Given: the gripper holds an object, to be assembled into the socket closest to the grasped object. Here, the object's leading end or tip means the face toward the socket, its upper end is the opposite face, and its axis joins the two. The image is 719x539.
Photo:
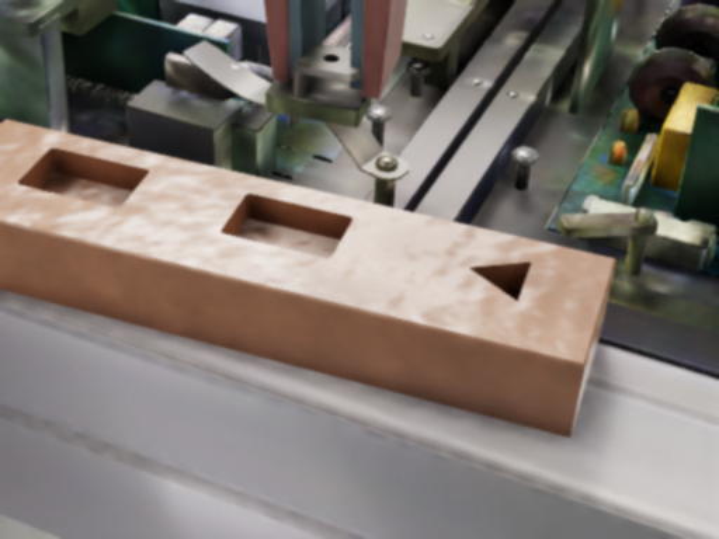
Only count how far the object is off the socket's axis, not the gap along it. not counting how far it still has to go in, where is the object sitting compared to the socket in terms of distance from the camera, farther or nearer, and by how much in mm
farther, 6 mm
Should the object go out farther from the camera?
No
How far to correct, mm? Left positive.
7 mm
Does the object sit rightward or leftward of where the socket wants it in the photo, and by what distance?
Rightward, 7 mm
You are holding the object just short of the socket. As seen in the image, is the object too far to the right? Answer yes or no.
Yes
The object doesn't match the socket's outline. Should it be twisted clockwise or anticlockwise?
clockwise
